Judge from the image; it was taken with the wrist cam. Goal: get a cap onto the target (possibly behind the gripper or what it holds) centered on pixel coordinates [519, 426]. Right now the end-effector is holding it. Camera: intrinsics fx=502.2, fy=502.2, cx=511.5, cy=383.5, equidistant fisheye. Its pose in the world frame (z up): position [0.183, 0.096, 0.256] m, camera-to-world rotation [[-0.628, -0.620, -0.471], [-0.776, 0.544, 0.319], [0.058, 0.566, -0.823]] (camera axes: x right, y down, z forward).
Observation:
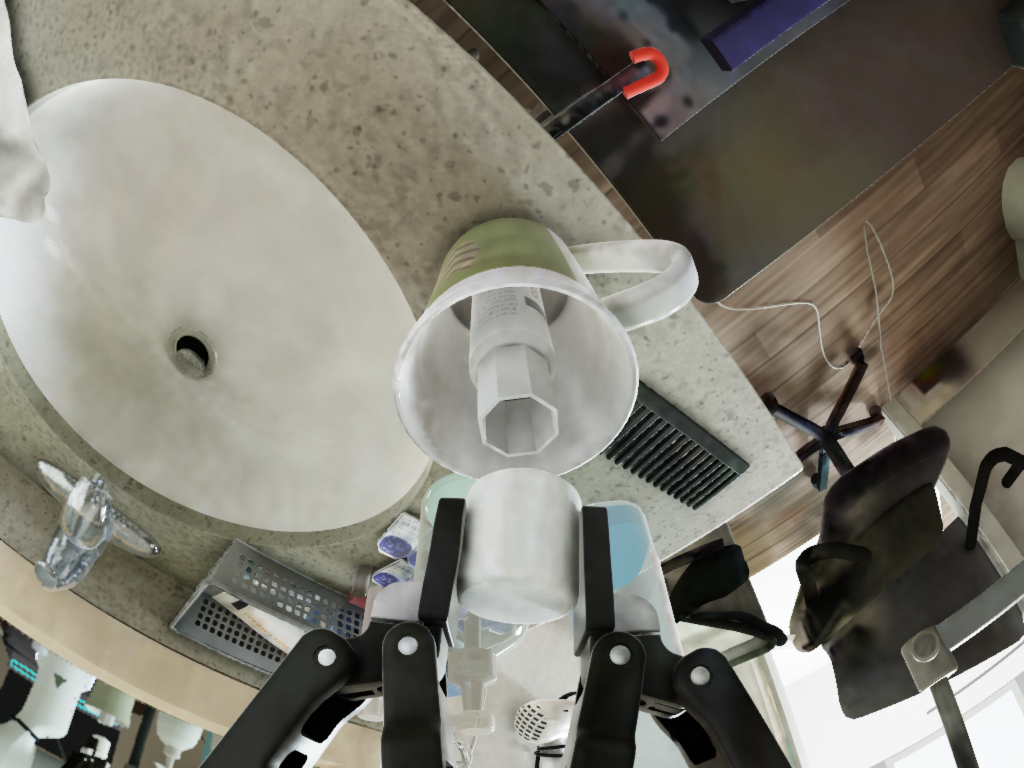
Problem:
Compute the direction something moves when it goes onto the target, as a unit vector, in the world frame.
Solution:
[0.00, 0.00, -1.00]

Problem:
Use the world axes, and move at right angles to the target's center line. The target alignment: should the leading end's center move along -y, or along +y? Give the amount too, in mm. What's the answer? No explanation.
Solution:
2.8 mm -y

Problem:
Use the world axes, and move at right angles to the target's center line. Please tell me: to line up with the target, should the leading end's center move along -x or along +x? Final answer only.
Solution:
+x

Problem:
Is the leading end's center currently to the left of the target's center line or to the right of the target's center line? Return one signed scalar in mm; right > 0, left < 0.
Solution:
-0.8

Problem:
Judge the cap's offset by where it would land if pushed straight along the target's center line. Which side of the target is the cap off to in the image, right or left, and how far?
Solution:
Left, 0.8 mm

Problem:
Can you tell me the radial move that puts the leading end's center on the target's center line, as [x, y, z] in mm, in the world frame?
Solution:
[2.7, -2.8, 0.0]

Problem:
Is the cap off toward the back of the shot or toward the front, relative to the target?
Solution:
Toward the back

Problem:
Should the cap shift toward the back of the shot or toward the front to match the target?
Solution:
Toward the front

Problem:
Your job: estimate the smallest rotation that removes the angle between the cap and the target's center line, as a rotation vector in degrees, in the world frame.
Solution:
[10, 1, 0]

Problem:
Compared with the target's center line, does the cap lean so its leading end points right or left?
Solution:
right

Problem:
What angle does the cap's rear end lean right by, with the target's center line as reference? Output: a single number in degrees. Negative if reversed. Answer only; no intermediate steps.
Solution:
-8

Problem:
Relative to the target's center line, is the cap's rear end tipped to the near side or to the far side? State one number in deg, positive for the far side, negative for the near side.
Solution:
6

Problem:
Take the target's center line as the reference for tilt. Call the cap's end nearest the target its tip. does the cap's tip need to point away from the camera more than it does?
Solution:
yes

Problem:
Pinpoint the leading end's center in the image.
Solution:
(524, 500)

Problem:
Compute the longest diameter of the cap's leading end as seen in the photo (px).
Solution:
113

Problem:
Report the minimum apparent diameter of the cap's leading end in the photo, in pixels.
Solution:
64

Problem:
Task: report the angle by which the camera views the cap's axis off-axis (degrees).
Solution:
55

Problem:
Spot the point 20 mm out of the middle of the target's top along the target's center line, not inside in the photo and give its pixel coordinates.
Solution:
(523, 467)

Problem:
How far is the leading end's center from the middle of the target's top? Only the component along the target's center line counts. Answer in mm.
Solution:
30.4 mm

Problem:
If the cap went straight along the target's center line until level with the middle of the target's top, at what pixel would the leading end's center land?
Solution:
(517, 435)
